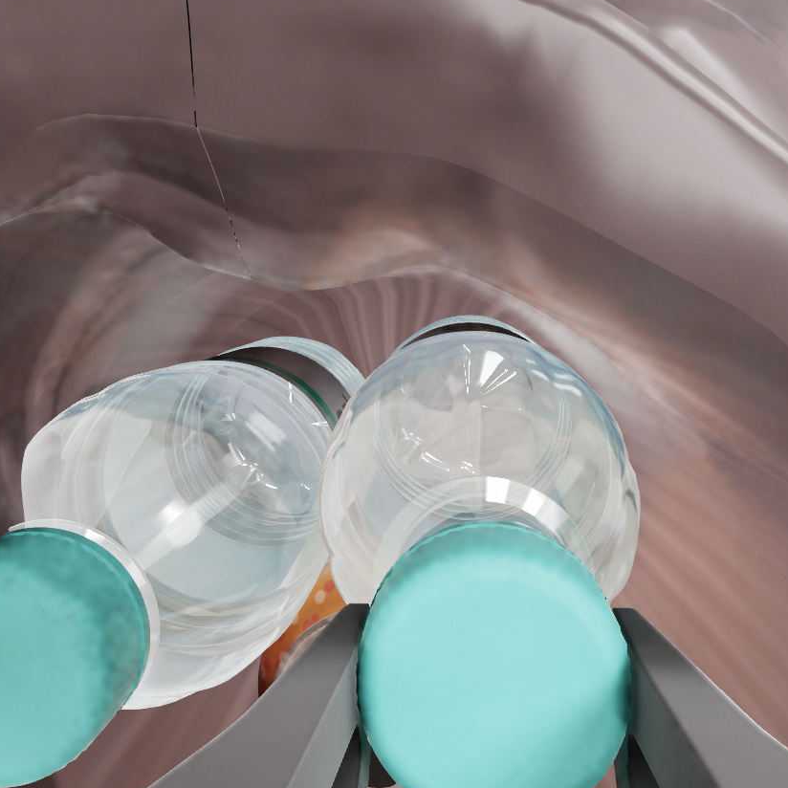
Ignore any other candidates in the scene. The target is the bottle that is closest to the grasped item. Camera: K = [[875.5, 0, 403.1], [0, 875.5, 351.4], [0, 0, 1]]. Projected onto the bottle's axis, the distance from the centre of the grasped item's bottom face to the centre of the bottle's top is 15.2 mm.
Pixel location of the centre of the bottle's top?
(483, 587)
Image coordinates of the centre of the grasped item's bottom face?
(489, 644)
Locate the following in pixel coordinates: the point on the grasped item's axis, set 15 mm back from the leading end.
(493, 688)
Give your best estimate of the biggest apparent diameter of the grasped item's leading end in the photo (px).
252 px
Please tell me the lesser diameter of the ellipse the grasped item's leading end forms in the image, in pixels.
245 px
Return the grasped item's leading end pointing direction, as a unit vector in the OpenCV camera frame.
[0.07, 0.01, 1.00]
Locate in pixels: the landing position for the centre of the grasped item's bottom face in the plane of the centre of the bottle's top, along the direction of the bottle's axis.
(485, 600)
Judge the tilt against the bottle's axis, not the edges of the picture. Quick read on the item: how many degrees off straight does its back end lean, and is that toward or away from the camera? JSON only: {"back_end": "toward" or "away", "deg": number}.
{"back_end": "toward", "deg": 4.9}
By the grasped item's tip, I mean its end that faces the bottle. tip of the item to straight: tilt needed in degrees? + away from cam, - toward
-4.9°
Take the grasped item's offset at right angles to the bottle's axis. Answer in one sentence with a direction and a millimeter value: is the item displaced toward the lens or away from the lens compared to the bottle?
It is displaced 2.0 mm away from the lens.
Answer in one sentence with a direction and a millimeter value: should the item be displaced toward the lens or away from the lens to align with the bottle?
It should be displaced 2.0 mm toward the lens.
